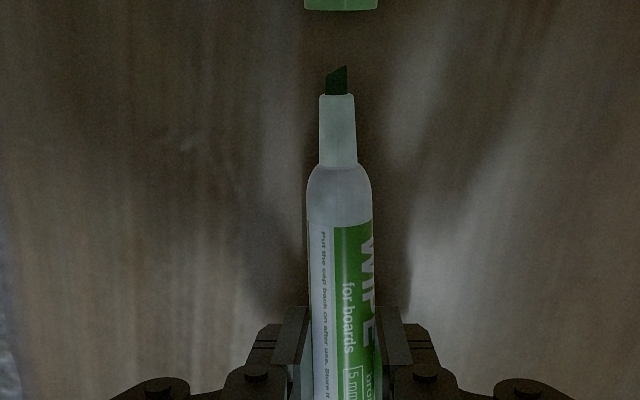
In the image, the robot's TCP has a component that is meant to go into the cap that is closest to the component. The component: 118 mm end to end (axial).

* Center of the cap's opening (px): (340, 7)
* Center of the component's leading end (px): (339, 65)
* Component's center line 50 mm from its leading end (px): (344, 267)
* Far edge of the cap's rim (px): (340, 5)
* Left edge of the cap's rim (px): (309, 8)
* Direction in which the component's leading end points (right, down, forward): [-0.03, -0.96, -0.28]
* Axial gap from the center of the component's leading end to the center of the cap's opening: 13 mm
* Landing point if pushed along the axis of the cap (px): (339, 7)
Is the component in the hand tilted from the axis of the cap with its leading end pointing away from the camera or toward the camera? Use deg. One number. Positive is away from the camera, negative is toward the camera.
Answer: 6
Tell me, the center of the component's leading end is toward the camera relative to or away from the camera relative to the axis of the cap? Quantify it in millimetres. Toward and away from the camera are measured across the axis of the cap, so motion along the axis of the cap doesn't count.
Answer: Can't tell exactly from this view: somewhere between 3 mm toward and 11 mm away. I'd look again from closer, or from another side.
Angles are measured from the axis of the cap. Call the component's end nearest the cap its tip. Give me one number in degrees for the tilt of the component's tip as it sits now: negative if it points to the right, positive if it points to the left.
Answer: +2°
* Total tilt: 6°
